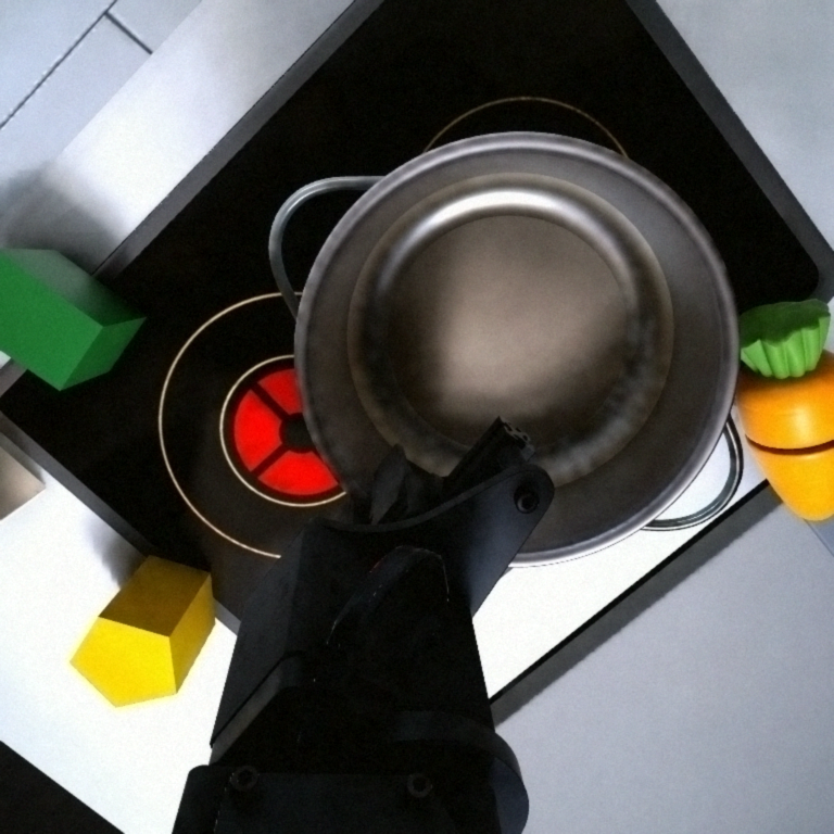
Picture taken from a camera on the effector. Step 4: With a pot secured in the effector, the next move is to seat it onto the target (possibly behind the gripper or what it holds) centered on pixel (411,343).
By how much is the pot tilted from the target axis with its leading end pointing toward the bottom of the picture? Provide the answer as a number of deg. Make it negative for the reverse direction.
-2
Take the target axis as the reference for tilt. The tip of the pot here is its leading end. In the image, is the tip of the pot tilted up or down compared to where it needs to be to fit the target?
up
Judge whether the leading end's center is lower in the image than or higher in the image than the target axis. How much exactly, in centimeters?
higher, 0.31 cm
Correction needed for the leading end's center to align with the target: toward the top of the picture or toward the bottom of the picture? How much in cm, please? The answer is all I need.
down, 0.31 cm
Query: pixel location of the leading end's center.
[504, 339]
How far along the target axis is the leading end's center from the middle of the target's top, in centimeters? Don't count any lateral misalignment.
Hard to tell when looking along the axis: roughly 0.00 to 2.40 cm. A look from the side would settle it.
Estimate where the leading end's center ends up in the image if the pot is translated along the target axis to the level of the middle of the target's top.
[497, 334]
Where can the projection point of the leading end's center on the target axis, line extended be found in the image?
[413, 348]
